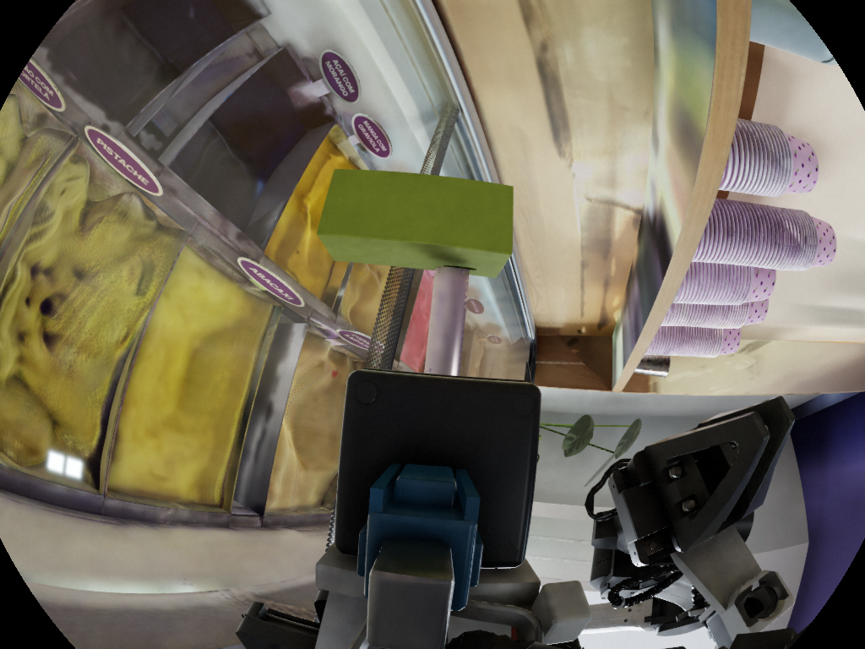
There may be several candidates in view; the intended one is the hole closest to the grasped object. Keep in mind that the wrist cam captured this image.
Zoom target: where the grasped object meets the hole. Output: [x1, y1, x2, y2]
[370, 230, 560, 420]
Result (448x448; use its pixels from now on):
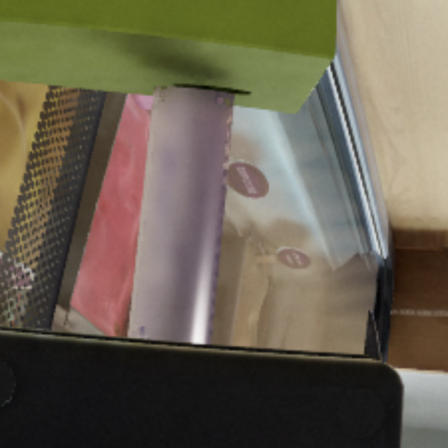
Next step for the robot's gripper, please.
Swing the grasped object's tail end 5° to the near side, pivoting on its leading end. Move the grasped object 3.7 mm right and 6.5 mm to the far side. Then slide it straight in.
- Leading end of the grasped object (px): (194, 90)
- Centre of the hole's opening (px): (212, 89)
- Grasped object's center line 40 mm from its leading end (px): (174, 288)
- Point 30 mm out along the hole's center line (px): (199, 228)
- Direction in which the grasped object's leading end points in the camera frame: [0.10, -0.99, 0.10]
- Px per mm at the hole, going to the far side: 1.7
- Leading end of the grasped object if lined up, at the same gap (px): (211, 103)
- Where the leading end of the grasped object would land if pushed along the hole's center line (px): (195, 76)
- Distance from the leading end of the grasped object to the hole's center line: 7.5 mm
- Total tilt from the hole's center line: 5°
